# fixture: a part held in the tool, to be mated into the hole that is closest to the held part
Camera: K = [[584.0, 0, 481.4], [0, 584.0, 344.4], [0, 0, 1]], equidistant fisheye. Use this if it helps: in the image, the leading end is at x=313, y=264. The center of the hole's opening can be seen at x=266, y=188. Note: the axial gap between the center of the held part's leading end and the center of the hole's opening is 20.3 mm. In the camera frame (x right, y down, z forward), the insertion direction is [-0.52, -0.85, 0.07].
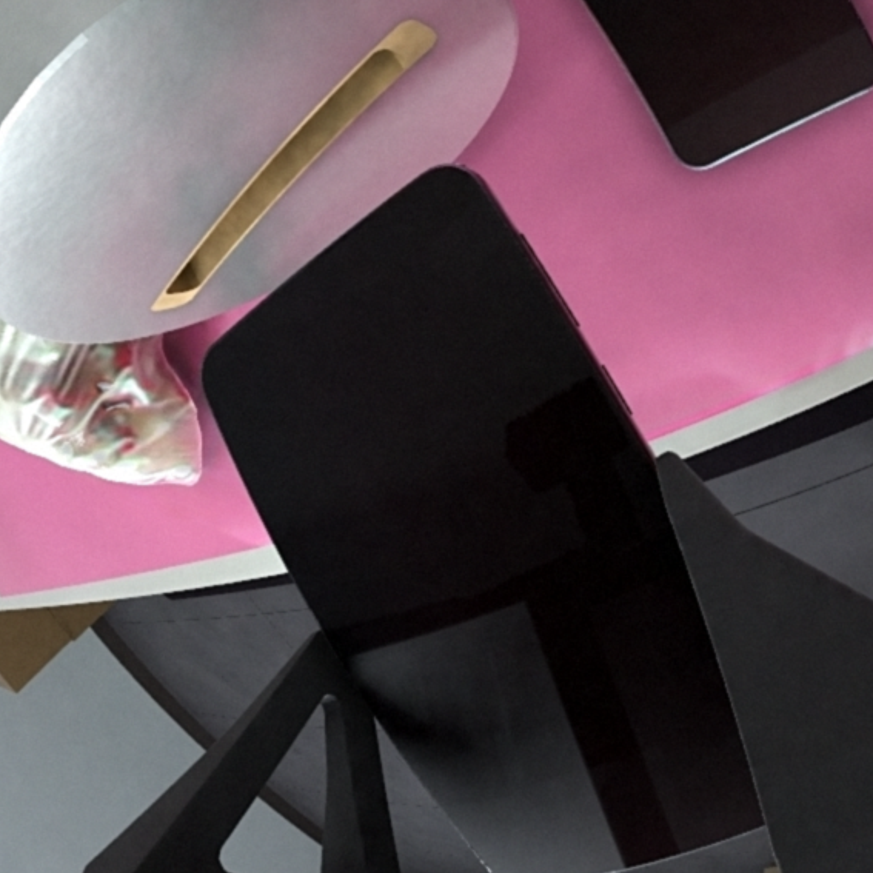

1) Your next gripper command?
Tilt the part's rear end 3° right and 6° away from the camera, pivoting on its leading end. Turn it 11° counterclockwise, as seen from its rear end. Move the part 1.1 mm left and 2.8 mm toward the camera. Then guide it straight in.

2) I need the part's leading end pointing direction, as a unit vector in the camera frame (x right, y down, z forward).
[-0.49, -0.85, 0.18]

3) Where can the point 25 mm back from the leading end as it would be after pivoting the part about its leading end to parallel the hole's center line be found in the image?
x=370, y=364

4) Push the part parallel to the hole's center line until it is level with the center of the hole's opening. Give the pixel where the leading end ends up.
x=273, y=190
